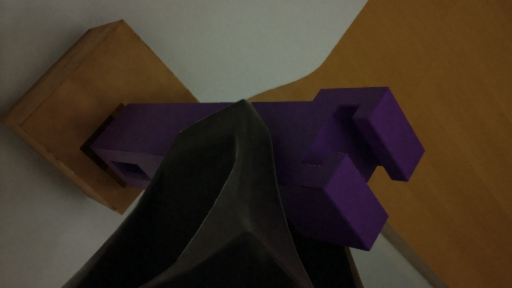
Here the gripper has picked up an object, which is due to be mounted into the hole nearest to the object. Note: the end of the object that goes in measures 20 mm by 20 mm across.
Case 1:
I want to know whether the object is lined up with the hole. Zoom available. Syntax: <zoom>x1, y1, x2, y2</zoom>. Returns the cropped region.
<zoom>40, 80, 200, 240</zoom>
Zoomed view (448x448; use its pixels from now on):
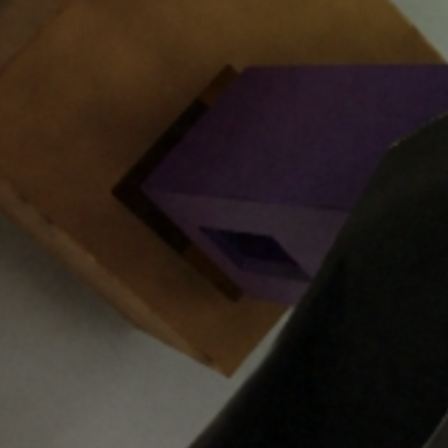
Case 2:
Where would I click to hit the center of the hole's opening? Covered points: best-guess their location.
[231, 184]
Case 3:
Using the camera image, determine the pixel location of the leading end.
[241, 181]
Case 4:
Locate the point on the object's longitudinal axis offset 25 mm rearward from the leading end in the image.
[354, 192]
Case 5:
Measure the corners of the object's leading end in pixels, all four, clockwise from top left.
[239, 68], [337, 177], [242, 293], [135, 186]
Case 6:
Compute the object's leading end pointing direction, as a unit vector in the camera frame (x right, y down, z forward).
[-0.66, -0.04, 0.75]
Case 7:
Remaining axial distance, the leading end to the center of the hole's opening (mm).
2.3 mm
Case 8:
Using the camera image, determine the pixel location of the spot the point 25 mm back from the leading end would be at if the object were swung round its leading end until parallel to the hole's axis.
[320, 201]
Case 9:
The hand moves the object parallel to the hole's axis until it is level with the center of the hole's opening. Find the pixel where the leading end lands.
[234, 180]
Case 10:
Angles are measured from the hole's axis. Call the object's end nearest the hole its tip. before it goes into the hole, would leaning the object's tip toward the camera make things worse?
yes
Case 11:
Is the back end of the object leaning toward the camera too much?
No
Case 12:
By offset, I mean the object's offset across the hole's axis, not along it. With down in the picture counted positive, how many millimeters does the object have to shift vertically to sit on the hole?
0.6 mm
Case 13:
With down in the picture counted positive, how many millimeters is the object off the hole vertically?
-0.6 mm
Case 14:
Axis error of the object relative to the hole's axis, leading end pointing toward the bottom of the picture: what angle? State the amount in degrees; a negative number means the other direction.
4.1
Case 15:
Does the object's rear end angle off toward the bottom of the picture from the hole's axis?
no
